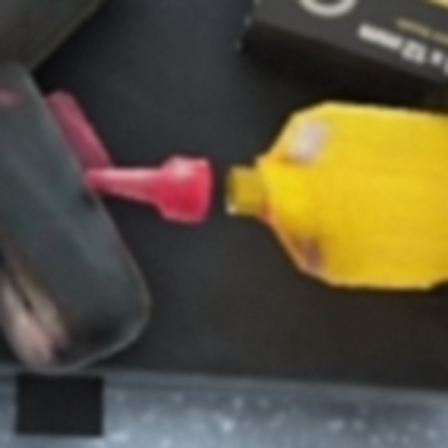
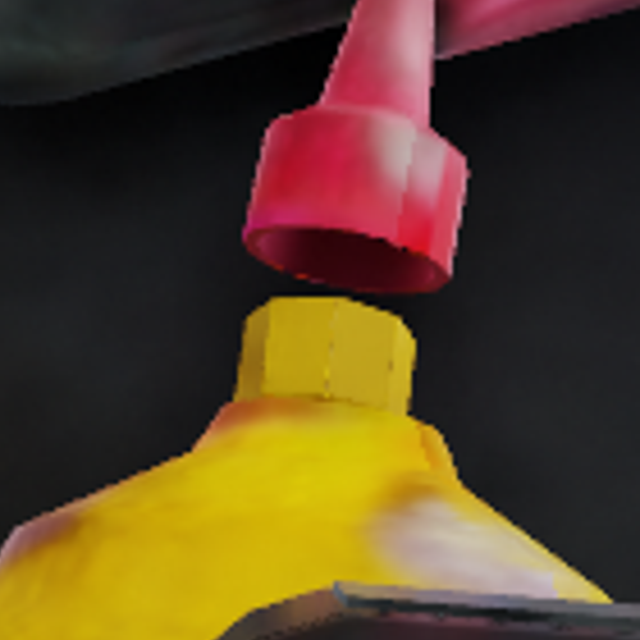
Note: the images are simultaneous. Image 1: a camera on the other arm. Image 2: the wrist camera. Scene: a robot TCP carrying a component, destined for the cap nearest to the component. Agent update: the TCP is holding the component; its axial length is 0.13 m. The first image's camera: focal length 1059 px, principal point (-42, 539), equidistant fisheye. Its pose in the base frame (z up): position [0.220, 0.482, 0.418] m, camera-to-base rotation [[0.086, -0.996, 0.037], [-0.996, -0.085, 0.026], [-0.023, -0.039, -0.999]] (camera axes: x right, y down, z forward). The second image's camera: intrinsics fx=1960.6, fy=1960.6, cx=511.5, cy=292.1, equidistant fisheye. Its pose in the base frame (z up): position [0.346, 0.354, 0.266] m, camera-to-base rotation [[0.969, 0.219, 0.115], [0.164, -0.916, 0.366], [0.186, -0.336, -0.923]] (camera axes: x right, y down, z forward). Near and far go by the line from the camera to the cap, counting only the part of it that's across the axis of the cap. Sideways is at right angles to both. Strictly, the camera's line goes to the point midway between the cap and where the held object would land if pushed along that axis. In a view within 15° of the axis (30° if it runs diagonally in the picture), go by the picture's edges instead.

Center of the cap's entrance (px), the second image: (345, 258)
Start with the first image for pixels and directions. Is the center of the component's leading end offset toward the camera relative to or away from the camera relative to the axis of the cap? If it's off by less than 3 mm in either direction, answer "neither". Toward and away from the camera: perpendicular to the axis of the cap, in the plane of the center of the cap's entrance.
Toward
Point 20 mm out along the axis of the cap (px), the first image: (259, 201)
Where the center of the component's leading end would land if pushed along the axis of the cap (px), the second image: (350, 241)
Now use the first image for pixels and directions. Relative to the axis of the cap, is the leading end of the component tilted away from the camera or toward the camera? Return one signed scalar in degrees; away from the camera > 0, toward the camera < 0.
+5
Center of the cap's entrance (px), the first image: (201, 191)
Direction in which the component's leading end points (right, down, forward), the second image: [0.08, -0.91, 0.40]
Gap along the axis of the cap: 9 mm
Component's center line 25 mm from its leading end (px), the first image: (305, 194)
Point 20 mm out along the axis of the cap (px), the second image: (302, 463)
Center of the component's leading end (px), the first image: (231, 190)
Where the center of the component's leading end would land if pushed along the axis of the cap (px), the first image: (206, 186)
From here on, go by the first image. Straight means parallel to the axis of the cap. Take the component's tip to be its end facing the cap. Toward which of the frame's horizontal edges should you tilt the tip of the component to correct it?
Toward the top edge
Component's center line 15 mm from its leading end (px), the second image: (311, 486)
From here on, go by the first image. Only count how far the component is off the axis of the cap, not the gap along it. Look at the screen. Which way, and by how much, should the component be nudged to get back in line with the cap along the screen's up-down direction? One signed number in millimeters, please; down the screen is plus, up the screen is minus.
+2 mm
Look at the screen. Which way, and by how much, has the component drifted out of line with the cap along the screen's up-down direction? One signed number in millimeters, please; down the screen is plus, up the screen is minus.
-2 mm
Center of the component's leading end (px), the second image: (331, 329)
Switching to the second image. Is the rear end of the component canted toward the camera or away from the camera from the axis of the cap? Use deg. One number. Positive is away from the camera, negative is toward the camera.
-7
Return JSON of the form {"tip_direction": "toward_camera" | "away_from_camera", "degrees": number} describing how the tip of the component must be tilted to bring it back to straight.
{"tip_direction": "toward_camera", "degrees": 7}
